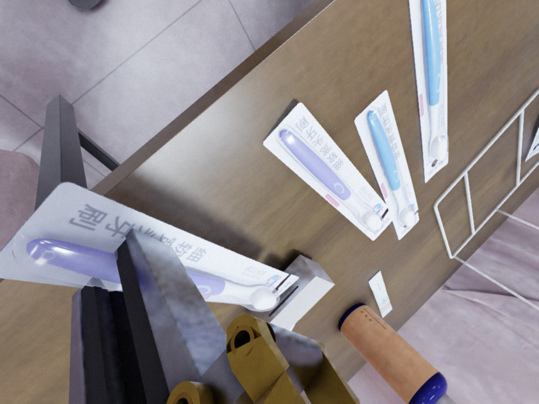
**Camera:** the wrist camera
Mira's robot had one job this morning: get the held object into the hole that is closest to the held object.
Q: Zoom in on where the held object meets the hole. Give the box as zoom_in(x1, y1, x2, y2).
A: zoom_in(160, 214, 350, 404)
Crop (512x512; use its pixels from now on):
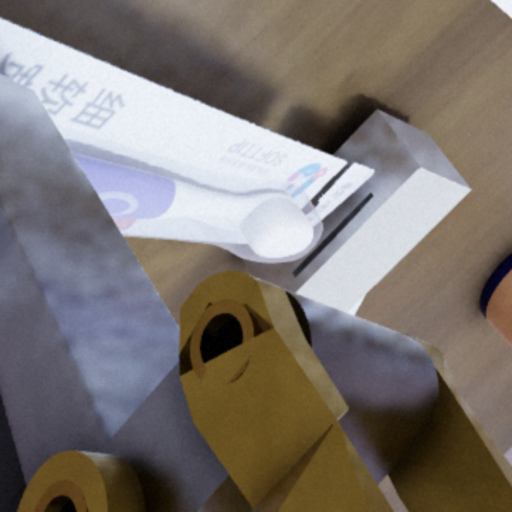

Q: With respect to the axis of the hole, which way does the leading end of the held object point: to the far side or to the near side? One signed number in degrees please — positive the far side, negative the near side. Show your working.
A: If it were straight, the held object would be seen about 37° from end-on
It's seen about 23° from end-on
Its back end leans 37 - 23 = 14° to the near side, so its leading end points to the far side
=> 14
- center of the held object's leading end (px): (333,208)
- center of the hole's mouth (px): (332,235)
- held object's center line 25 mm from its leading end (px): (304,201)
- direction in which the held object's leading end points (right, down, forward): [0.42, 0.34, 0.84]
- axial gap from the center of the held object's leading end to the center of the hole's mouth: 3.4 mm
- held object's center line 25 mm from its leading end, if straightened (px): (289,194)
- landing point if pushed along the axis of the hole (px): (338,210)
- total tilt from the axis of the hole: 15°
